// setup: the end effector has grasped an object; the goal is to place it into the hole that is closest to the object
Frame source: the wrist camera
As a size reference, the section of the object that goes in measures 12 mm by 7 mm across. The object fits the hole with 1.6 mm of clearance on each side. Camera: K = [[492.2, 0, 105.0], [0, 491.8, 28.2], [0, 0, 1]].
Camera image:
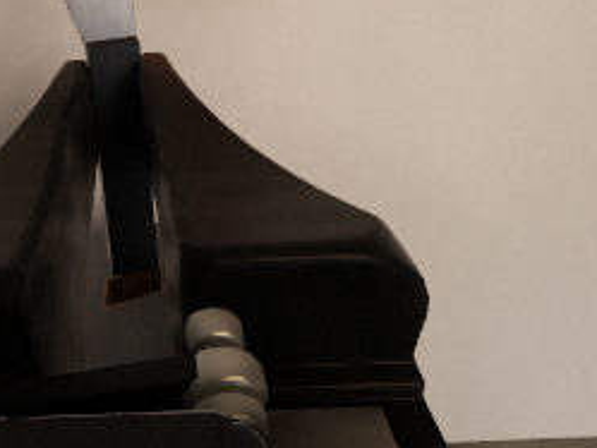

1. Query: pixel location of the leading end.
(133, 263)
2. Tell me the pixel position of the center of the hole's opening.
(133, 285)
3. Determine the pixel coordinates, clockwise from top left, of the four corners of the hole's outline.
(107, 280), (159, 265), (161, 290), (105, 306)
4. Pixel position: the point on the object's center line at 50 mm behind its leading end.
(115, 87)
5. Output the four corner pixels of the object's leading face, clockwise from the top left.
(108, 258), (152, 250), (159, 268), (113, 277)
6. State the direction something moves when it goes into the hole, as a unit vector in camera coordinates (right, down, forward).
[0.35, 0.93, 0.14]
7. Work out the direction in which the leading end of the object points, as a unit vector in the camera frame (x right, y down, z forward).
[0.10, 0.96, 0.27]
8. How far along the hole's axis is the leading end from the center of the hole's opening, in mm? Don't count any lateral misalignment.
6 mm
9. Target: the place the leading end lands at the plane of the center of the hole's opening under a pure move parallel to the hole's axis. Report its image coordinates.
(141, 283)
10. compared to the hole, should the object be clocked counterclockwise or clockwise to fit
clockwise
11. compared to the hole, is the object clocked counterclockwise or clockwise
counterclockwise
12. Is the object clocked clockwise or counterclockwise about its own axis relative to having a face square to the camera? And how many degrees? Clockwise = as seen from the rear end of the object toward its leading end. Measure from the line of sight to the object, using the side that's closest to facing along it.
Counterclockwise, 8°
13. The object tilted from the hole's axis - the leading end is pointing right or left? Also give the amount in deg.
Left, 13°
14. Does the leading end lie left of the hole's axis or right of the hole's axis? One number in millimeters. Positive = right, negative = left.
2
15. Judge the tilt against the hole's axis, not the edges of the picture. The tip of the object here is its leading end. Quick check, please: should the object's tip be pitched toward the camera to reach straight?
Yes
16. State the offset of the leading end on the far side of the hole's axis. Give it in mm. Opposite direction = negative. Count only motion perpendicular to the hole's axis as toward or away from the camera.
-1
